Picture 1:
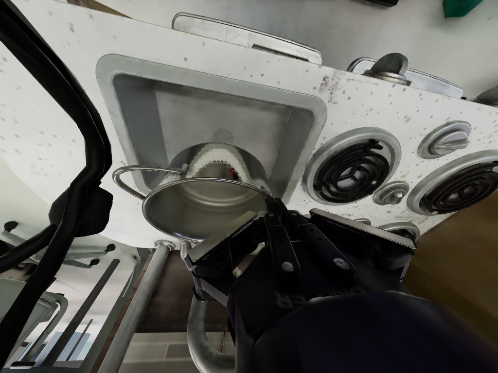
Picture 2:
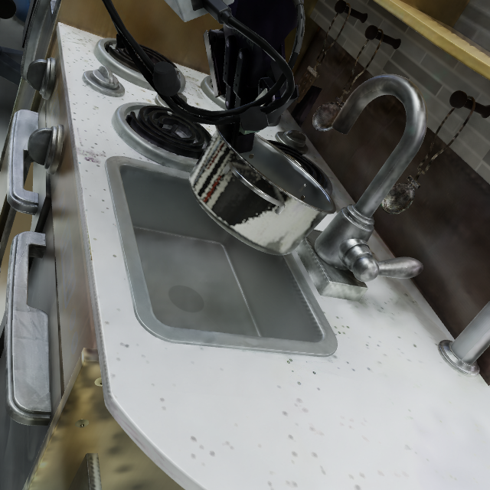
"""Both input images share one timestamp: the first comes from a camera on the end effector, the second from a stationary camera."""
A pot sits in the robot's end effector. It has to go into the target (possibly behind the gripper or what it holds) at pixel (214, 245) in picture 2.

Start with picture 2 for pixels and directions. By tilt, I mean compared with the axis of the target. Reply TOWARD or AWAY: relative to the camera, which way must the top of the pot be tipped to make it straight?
TOWARD
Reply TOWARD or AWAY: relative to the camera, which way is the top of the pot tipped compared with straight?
AWAY
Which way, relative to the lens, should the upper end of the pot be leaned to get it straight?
Toward the lens
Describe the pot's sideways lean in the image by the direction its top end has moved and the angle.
Right, 8°
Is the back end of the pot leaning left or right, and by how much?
Right, 8°
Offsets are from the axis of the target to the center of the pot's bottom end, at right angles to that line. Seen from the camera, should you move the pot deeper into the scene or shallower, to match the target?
Shallower
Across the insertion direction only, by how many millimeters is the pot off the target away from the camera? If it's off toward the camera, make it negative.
+11.2 mm
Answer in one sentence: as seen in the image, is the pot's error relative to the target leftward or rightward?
Its error is rightward.
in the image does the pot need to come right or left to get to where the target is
left
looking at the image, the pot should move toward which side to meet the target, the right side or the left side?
the left side
